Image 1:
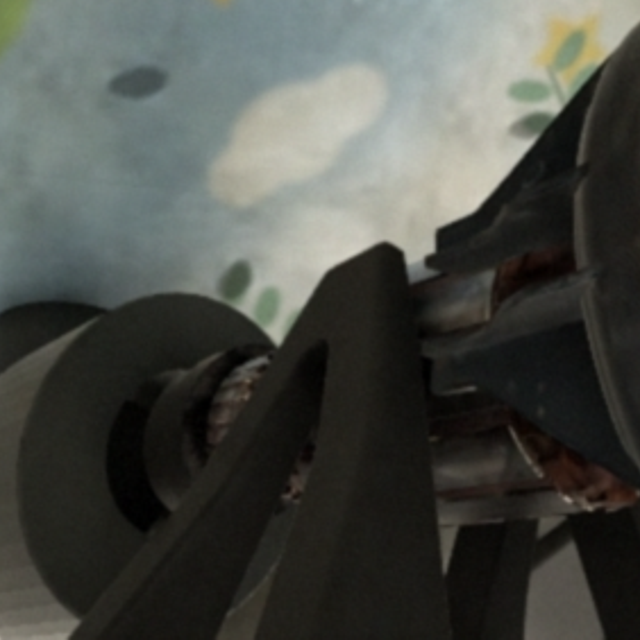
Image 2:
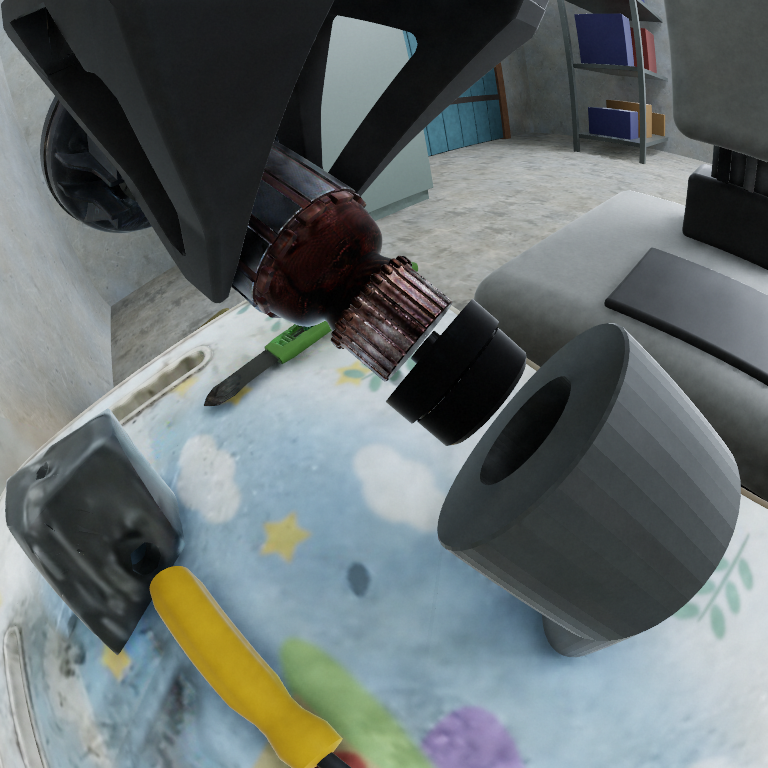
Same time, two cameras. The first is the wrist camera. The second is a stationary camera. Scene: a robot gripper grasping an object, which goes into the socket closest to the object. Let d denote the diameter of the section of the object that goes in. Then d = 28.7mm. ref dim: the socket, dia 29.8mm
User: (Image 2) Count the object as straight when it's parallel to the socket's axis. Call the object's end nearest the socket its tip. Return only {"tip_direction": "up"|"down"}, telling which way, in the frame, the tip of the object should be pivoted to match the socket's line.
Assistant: {"tip_direction": "up"}

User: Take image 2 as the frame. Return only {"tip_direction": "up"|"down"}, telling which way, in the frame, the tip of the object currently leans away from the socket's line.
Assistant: {"tip_direction": "down"}
